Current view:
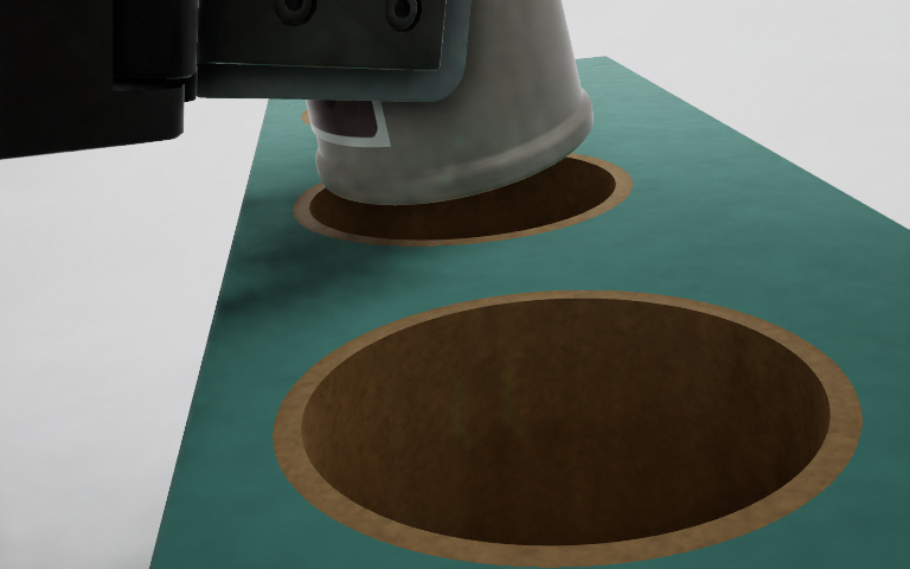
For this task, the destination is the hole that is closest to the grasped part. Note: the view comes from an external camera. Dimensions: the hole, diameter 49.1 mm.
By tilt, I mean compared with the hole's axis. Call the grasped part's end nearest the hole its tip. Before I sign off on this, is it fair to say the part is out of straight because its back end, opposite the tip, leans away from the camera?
No
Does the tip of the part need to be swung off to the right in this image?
No.
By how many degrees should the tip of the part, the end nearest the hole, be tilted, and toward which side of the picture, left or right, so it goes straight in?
7° to the left
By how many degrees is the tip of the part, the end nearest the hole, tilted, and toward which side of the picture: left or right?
7° to the right
